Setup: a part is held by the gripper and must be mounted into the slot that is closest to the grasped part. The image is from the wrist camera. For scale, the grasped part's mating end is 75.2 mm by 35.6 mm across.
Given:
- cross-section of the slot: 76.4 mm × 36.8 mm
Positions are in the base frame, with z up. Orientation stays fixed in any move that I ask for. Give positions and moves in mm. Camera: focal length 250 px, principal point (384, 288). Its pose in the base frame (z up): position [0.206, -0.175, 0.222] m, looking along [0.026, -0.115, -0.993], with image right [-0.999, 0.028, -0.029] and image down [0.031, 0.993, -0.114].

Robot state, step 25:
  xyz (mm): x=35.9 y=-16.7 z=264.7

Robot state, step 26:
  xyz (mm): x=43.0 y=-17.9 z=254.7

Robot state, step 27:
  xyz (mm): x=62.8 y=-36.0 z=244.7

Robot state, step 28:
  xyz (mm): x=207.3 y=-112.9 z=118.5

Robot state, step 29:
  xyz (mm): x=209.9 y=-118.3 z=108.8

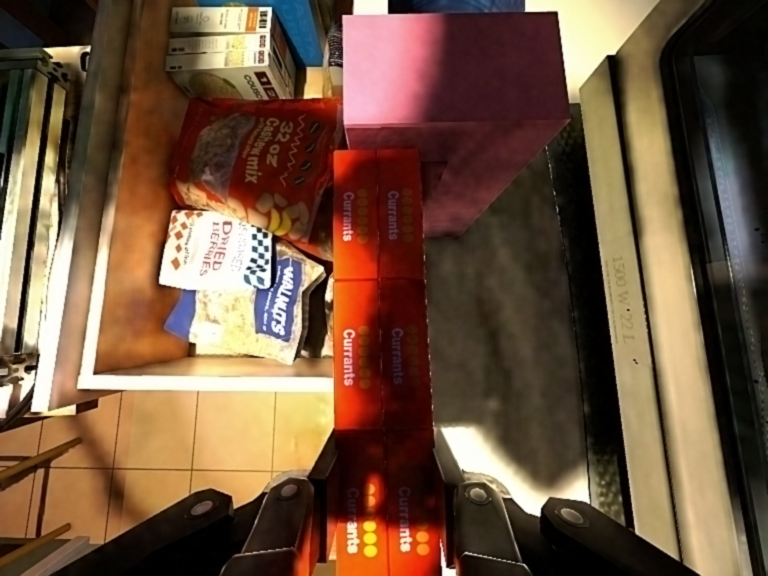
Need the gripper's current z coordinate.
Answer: 108.8 mm
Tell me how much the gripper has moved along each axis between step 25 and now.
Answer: x=174.0 y=-101.6 z=-155.9
